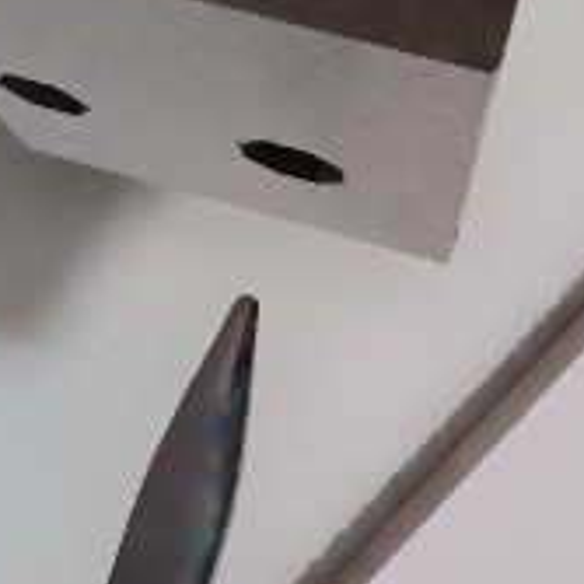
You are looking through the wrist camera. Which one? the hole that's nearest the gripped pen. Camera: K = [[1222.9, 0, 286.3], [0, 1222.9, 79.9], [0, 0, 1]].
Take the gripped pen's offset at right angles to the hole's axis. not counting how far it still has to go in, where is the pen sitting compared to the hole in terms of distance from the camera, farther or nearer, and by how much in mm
farther, 4 mm
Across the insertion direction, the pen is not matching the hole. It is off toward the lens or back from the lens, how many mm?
Back from the lens, 4 mm.
